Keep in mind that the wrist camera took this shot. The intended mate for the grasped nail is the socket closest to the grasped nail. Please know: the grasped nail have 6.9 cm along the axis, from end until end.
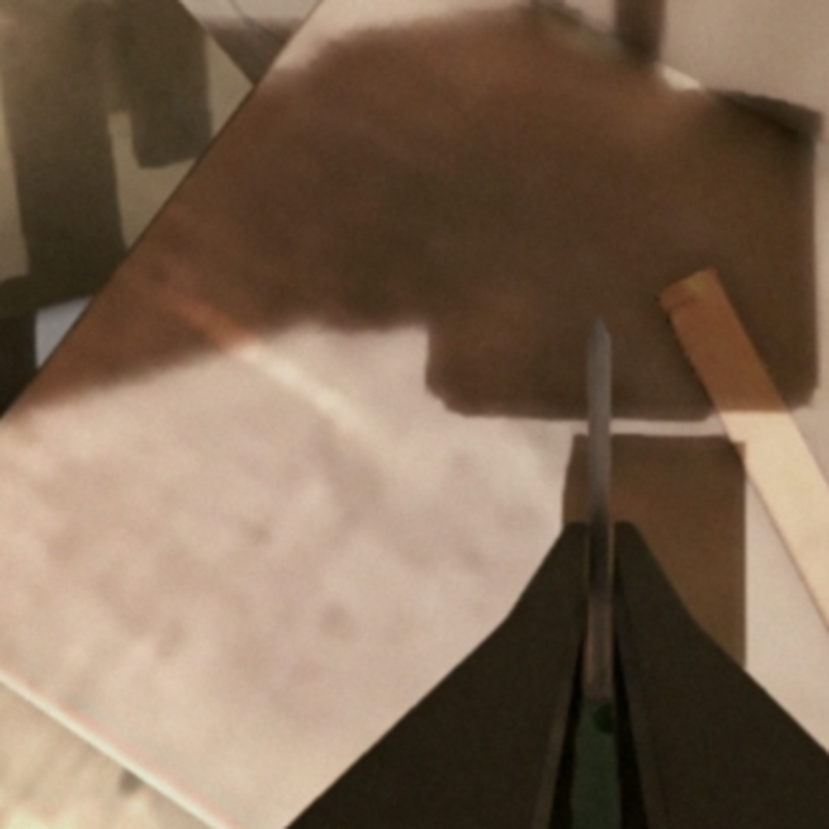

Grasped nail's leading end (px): (598, 686)
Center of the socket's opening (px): (613, 718)
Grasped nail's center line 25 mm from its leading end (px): (598, 569)
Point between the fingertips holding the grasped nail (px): (599, 551)
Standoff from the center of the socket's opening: 11 mm
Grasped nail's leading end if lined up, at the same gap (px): (614, 664)
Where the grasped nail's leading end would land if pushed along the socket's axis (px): (597, 742)
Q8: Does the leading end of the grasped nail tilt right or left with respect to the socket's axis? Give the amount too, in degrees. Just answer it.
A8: 1° right
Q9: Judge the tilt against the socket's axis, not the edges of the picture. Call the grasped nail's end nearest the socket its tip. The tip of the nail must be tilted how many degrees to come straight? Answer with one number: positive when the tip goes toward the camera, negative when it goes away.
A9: +8°
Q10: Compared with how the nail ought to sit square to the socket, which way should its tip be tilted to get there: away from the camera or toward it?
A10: Toward it
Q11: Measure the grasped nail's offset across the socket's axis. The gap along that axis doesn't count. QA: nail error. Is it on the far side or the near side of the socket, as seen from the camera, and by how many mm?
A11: Near side, 6 mm
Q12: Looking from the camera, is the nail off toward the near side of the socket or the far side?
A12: Near side
